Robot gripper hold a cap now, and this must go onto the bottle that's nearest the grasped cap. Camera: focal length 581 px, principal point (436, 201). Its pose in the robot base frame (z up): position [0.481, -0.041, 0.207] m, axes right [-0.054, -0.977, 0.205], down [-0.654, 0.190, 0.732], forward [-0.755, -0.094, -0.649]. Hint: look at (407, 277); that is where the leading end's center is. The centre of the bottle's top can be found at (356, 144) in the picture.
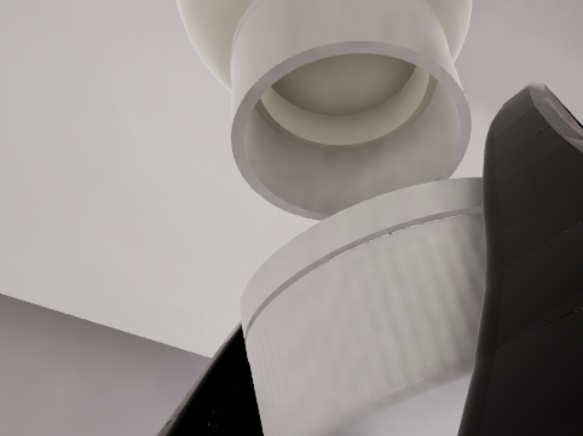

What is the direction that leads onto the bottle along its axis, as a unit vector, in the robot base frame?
[0.00, 0.00, -1.00]

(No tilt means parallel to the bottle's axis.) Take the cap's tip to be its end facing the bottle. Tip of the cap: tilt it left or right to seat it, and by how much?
Right by 7°

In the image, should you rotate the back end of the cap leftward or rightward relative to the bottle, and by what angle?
Leftward, 7°

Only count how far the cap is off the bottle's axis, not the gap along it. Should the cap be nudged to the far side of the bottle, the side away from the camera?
No

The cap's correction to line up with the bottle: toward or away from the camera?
Toward

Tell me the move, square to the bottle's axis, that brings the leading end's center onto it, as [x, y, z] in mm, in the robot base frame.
[3.0, 3.3, 0.0]

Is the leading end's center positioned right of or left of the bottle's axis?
right

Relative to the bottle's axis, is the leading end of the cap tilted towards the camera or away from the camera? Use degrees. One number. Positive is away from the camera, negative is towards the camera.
-9

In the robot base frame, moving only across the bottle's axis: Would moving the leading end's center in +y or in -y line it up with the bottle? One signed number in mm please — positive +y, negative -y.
3.3

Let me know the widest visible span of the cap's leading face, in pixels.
331 px

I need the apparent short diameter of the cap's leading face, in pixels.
140 px

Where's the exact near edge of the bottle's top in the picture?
(334, 41)

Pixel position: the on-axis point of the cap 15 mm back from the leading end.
(449, 398)

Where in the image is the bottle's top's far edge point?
(372, 220)

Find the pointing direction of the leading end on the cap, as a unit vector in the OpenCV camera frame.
[-0.32, -0.80, 0.50]

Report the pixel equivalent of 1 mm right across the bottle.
7.2

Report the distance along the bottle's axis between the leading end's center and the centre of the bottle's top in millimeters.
21.7 mm

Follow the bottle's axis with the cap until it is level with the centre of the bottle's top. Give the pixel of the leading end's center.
(382, 155)

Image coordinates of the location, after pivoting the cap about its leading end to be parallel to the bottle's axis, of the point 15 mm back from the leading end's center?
(432, 395)
